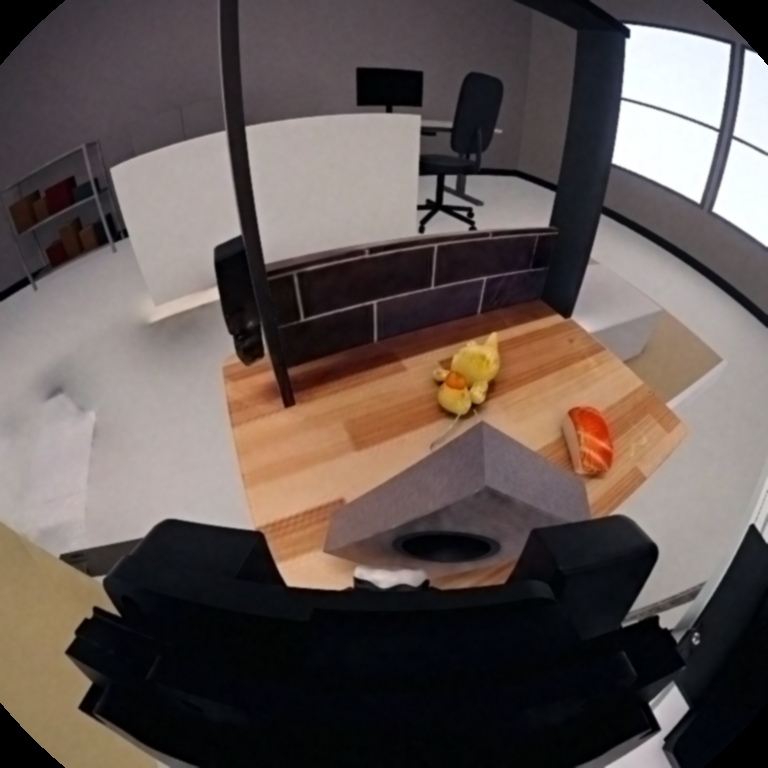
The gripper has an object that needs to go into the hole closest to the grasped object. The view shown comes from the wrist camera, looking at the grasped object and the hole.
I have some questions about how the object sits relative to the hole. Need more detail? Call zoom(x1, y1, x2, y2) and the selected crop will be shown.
zoom(250, 370, 530, 650)
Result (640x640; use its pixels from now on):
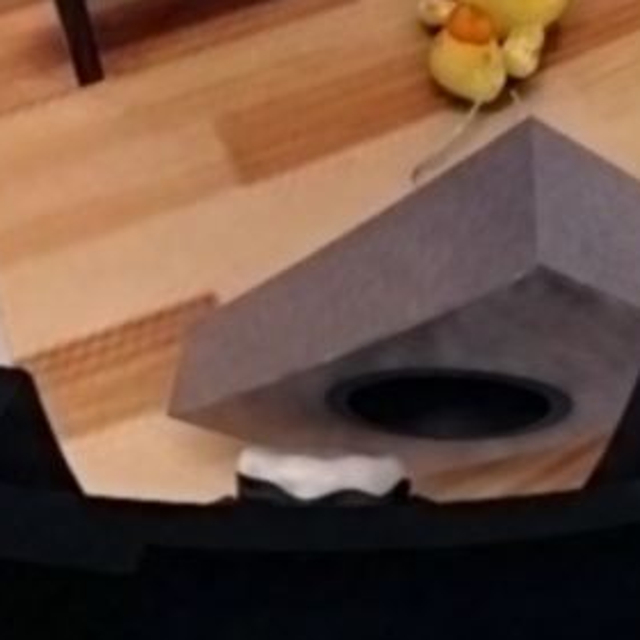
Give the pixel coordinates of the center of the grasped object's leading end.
(323, 448)
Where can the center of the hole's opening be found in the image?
(448, 409)
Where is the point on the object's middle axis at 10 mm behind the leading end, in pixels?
(321, 497)
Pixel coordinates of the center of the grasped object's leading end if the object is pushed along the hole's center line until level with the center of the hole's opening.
(327, 417)
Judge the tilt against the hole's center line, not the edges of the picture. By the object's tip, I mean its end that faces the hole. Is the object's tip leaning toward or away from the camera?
It's leaning toward the camera.
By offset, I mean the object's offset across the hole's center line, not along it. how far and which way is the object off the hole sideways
23 mm left
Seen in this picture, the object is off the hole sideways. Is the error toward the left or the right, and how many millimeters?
Toward the left, 23 mm
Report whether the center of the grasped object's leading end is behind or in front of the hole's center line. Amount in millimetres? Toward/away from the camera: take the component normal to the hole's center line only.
behind, 12 mm
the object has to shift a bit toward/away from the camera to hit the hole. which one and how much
toward, 12 mm
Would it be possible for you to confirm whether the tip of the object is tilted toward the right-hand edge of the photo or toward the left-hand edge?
It is tilted toward the left-hand edge.
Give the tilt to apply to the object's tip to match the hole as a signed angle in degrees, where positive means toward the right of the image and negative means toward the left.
+3.9°
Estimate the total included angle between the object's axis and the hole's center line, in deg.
16.6 deg
